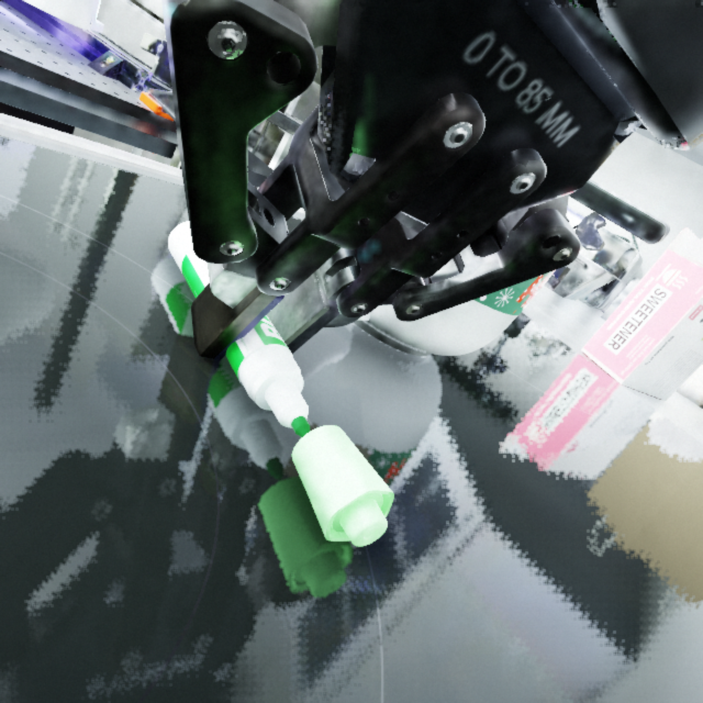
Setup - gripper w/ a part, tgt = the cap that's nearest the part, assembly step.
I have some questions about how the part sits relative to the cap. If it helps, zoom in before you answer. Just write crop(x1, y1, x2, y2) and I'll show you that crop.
crop(240, 360, 390, 510)
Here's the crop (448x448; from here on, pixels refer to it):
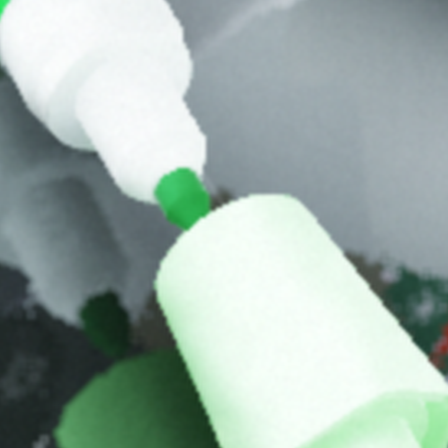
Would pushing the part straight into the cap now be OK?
Yes. It's lined up and straight, so guide it straight in.
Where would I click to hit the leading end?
(202,231)
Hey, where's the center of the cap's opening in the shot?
(235,257)
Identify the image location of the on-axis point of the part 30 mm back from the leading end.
(79,22)
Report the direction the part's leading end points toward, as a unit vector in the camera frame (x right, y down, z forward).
[0.47, 0.60, -0.64]
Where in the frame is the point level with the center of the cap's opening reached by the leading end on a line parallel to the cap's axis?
(225,270)
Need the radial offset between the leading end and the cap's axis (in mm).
1.6 mm
